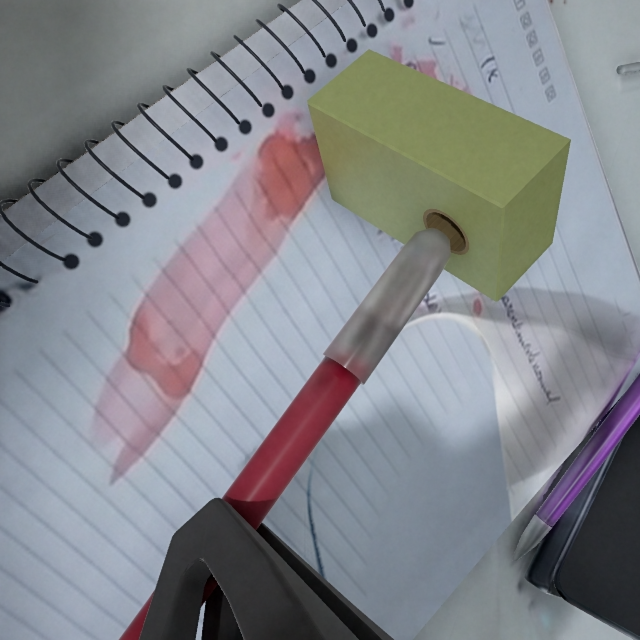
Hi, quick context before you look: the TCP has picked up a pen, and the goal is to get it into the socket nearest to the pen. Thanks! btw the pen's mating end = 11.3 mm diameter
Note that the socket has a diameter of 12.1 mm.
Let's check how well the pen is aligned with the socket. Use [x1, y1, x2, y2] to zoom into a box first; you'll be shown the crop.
[290, 120, 510, 340]
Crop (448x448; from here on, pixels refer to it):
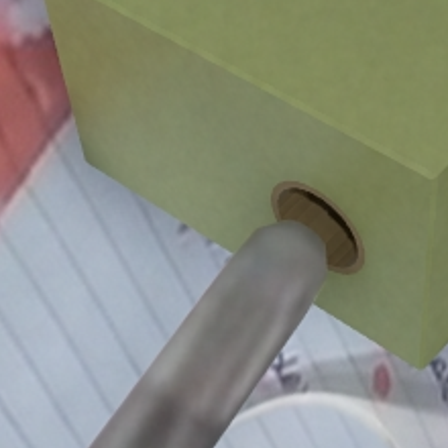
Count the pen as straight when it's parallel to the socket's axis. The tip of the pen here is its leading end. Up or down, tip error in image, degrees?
Up 9°
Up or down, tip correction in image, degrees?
Down 9°
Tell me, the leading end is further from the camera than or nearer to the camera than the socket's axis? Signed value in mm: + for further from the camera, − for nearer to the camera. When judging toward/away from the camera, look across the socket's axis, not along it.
-1
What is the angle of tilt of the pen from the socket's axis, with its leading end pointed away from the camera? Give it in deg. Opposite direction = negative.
-7
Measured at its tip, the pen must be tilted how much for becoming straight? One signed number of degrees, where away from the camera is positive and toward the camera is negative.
+7°
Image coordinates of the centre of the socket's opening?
(317, 228)
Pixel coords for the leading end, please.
(307, 231)
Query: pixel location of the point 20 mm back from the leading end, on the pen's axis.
(211, 365)
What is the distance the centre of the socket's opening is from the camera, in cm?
16.3 cm
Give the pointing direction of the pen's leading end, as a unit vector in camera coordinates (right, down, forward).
[0.59, -0.80, 0.15]
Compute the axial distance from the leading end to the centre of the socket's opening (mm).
2
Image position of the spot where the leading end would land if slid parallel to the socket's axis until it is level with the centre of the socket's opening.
(315, 223)
